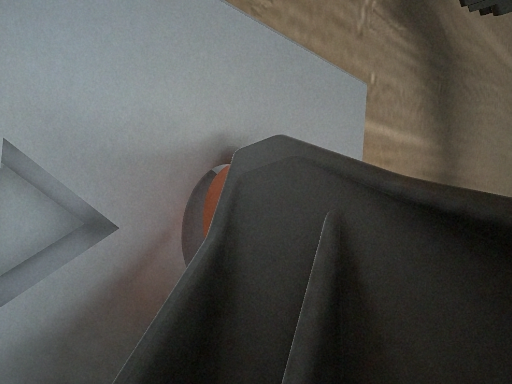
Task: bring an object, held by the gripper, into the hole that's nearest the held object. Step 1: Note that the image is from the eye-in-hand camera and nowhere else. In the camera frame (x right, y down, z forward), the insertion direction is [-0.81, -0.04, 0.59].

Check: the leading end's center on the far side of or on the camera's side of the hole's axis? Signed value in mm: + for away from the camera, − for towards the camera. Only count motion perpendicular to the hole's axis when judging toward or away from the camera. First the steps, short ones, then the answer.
Leading end at [241, 219], hole at [227, 229]
Gap along the axis ≈ 2.8 mm
Pushed straight in, it lands at [232, 218]
Its miss has a component of 3.7 px away from the camera
Scale that way ≈ 2.63 px/mm
Offset = 3.7 / 2.63 = 1.4 mm
Answer: 1.4

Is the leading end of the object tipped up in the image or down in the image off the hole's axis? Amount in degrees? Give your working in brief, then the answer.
Leading end at [241, 219]
10 mm back along its center line: [276, 219]
If it were straight, that would be at [277, 222]
The difference has a component of 2.6 px up in the image
At about 4.45 px/mm, that's 2.6 / 4.45 = 0.6 mm
Its rear end leans asin(0.6 / 10) = 3° that way, so its leading end points down in the image
Answer: down, 3°

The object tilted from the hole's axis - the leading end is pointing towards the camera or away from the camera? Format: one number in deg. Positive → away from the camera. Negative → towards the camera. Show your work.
Leading end at [241, 219]
10 mm back along its center line: [276, 219]
If it were straight, that would be at [277, 222]
The difference has a component of 0.6 px towards the camera
At about 2.46 px/mm, that's 0.6 / 2.46 = 0.2 mm
Its rear end leans asin(0.2 / 10) = 1° that way, so its leading end points away from the camera
Answer: 1

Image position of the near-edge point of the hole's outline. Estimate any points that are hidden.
[181, 225]

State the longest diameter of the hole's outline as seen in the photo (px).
131 px

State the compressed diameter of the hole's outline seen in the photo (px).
83 px

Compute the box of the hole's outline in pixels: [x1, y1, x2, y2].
[181, 164, 265, 295]

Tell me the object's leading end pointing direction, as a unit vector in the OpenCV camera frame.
[-0.80, 0.02, 0.60]

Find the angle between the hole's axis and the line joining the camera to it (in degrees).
51°
